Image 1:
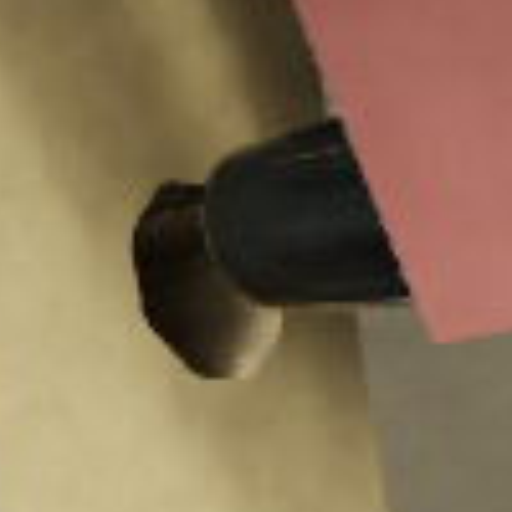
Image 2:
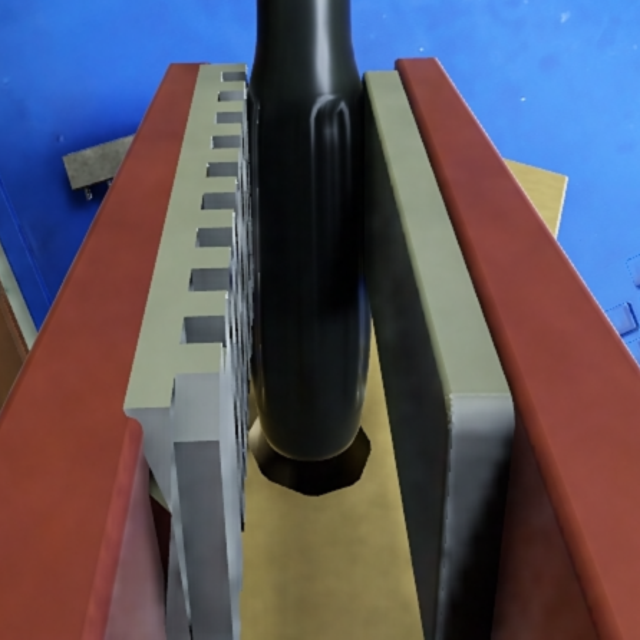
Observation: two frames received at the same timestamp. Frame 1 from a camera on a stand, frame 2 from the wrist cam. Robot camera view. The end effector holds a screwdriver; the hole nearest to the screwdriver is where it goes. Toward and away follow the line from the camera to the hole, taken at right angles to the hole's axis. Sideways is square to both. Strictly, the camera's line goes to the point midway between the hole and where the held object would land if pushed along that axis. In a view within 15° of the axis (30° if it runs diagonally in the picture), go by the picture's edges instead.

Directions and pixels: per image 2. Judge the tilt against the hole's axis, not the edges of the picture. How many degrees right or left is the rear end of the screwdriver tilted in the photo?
8° left.
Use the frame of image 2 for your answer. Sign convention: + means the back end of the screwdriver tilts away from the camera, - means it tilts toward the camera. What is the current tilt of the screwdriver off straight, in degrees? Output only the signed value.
+6
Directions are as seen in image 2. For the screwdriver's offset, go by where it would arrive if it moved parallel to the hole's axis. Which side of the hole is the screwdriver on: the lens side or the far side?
the lens side
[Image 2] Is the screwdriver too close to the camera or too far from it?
Too close
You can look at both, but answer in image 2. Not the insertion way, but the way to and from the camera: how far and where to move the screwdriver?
2.5 mm farther from the camera
